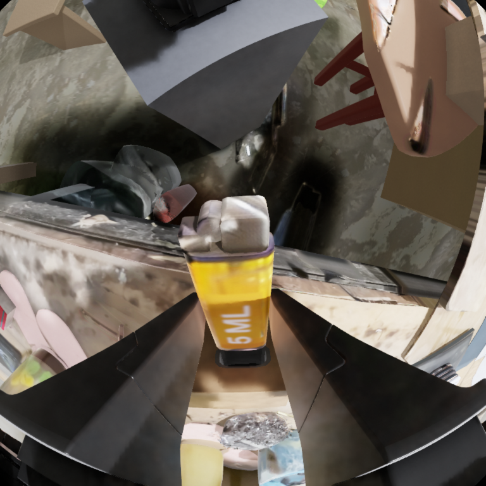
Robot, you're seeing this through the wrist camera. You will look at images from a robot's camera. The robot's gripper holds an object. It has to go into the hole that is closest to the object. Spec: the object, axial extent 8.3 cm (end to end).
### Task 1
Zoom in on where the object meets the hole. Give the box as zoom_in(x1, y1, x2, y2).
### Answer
zoom_in(140, 170, 390, 420)
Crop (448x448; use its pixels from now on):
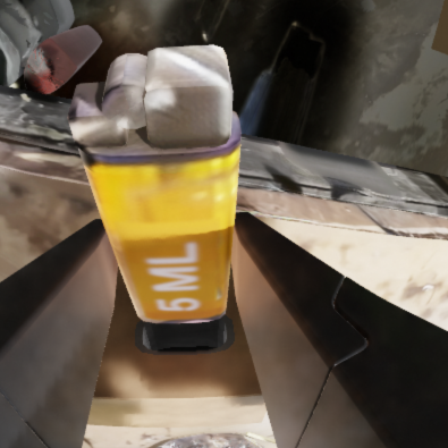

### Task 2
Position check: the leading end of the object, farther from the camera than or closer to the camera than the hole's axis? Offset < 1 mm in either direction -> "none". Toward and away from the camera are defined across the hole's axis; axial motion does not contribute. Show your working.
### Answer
Leading end at [181, 306], hole at [184, 333]
Gap along the axis ≈ 18.9 mm
Pushed straight in, it lands at [184, 333]
Its miss has a component of 0.2 px closer to the camera
Scale that way ≈ 2.62 px/mm
Offset = 0.2 / 2.62 = 0.1 mm
So: none

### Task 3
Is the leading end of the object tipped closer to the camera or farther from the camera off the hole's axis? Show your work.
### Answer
Leading end at [181, 306]
50 mm back along its center line: [168, 208]
If it were straight, that would be at [167, 184]
The difference has a component of 22.3 px closer to the camera
At about 3.48 px/mm, that's 22.3 / 3.48 = 6.4 mm
Its rear end leans asin(6.4 / 50) = 7° that way, so its leading end points farther from the camera
So: farther
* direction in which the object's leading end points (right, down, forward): [0.04, 0.73, 0.68]
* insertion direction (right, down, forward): [0.05, 0.81, 0.58]
